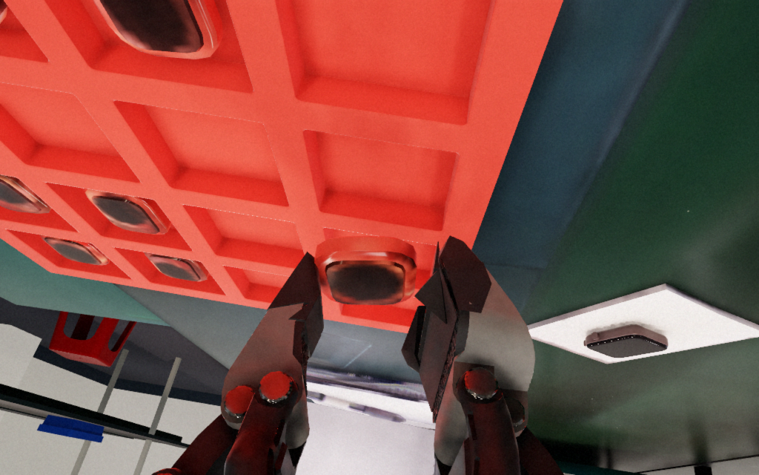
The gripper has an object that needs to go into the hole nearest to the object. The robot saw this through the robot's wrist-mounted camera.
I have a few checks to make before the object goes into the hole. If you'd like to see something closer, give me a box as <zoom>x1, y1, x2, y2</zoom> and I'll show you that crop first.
<zoom>230, 90, 490, 350</zoom>
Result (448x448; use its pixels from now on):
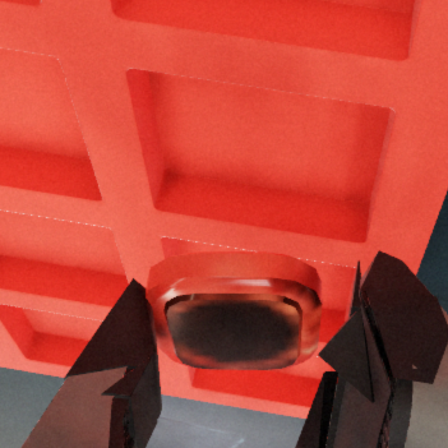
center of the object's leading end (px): (236, 293)
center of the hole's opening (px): (259, 167)
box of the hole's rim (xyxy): [125, 68, 404, 244]
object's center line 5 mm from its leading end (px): (235, 316)
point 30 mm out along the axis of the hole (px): (234, 292)
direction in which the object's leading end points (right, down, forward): [0.02, -0.86, 0.51]
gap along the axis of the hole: 30.0 mm
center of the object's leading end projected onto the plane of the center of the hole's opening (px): (260, 169)

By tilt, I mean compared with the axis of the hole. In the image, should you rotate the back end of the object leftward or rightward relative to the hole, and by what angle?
Leftward, 8°

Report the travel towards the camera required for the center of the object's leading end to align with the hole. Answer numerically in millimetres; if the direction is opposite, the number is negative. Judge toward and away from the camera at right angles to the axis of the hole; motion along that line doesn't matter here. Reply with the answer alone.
0.7

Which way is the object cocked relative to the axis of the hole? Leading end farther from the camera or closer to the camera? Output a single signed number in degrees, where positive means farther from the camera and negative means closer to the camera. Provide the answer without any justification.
3

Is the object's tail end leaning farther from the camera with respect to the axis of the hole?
no
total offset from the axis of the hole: 0.9 mm
